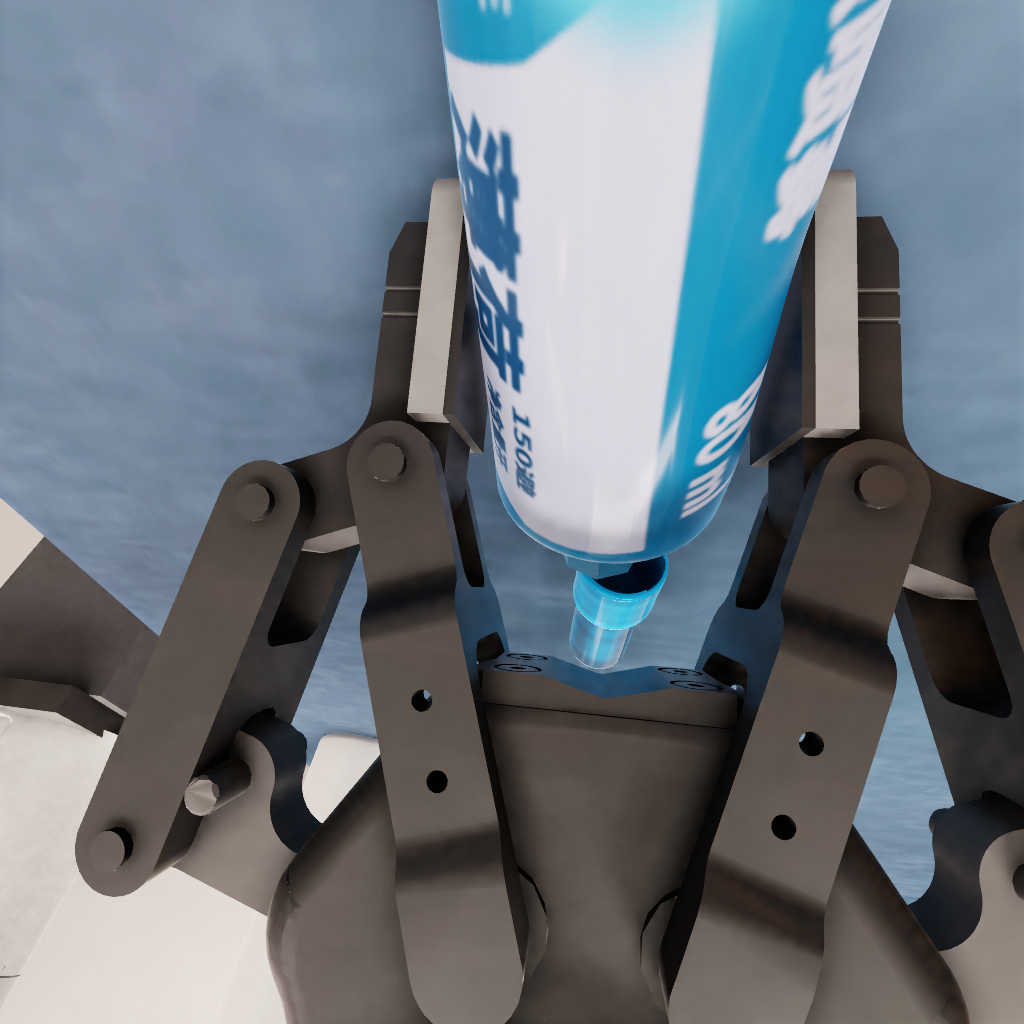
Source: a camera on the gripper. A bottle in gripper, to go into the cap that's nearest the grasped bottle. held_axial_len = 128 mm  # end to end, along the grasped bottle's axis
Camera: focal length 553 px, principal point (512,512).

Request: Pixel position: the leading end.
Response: (599,545)
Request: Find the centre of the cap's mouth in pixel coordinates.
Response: (623,558)
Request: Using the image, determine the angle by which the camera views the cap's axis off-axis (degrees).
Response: 37 degrees
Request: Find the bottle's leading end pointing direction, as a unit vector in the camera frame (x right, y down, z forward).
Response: [0.06, 0.64, 0.76]
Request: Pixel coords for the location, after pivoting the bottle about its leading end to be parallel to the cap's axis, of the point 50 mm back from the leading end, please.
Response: (641,366)
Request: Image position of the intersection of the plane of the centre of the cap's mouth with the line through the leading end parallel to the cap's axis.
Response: (593,569)
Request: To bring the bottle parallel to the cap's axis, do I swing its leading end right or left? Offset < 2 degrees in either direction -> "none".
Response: Left
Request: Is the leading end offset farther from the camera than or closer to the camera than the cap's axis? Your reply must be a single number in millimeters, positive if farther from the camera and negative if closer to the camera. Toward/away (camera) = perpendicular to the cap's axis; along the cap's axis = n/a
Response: -5.8
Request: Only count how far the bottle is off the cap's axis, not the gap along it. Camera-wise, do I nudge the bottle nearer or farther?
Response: farther
